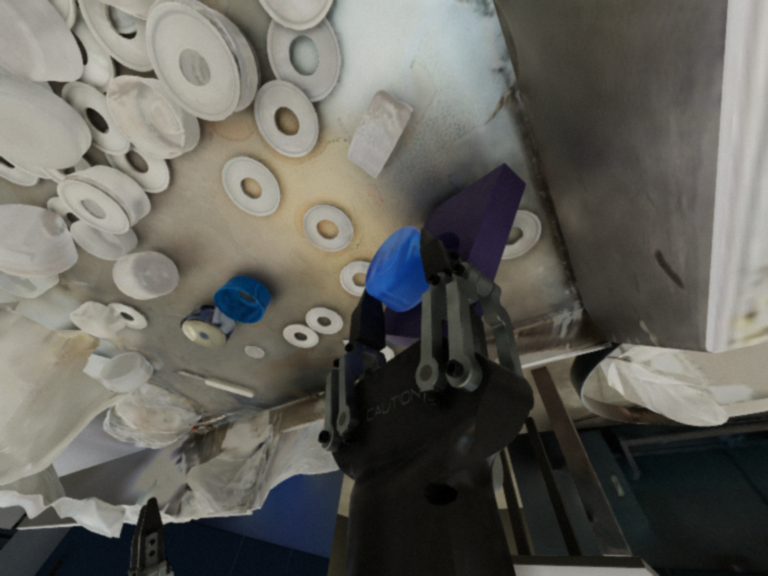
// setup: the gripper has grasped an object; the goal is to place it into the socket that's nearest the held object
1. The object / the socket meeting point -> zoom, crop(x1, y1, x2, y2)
crop(340, 190, 520, 370)
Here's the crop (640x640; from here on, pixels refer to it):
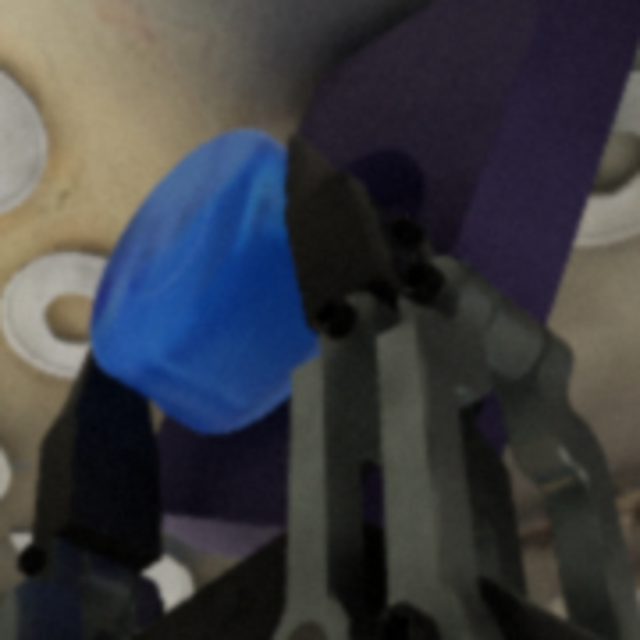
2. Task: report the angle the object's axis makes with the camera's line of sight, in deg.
60°
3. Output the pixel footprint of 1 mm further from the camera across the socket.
2.0
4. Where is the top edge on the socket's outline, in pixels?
(400,148)
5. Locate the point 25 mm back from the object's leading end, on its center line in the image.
(168,244)
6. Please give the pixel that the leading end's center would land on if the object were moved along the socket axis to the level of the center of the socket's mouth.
(281,319)
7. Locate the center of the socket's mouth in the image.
(314,271)
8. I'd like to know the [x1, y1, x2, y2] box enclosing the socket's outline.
[224, 148, 423, 398]
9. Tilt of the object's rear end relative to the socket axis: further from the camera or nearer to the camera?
nearer
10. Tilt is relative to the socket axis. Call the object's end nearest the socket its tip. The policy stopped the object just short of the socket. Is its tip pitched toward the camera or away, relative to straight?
Its tip is pitched away from the camera.
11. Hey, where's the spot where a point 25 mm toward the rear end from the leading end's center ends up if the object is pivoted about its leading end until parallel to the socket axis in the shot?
(163,241)
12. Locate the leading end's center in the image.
(261,306)
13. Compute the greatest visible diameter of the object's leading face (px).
285 px
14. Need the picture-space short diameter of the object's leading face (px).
144 px
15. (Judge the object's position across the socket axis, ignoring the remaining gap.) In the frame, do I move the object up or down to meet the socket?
up
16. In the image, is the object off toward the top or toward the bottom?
Bottom
